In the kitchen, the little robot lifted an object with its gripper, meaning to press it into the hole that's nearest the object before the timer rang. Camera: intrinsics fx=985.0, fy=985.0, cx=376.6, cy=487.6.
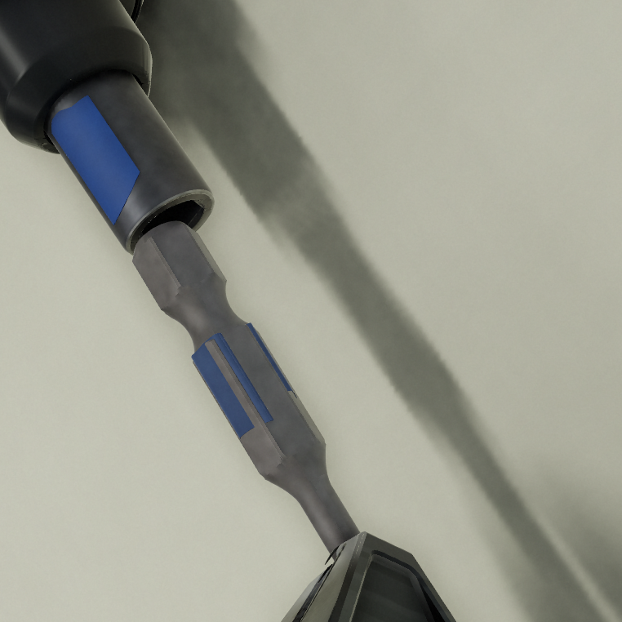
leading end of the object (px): (159, 238)
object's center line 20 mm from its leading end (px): (264, 410)
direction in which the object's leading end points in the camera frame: [-0.52, -0.84, 0.13]
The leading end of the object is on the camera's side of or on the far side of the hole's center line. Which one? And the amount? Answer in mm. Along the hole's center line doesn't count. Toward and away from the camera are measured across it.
1.6 mm to the camera's side
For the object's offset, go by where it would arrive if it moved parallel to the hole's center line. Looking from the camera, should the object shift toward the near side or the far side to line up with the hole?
Far side
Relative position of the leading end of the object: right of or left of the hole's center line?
left
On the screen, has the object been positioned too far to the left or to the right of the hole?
It has been positioned too far to the left.
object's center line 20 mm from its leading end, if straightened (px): (274, 407)
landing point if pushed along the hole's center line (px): (153, 228)
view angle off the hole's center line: 67°
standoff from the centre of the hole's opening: 1.1 mm
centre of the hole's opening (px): (172, 225)
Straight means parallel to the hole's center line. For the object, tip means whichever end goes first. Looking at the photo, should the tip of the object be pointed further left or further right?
It should be pointed further left.
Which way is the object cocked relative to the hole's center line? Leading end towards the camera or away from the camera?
away
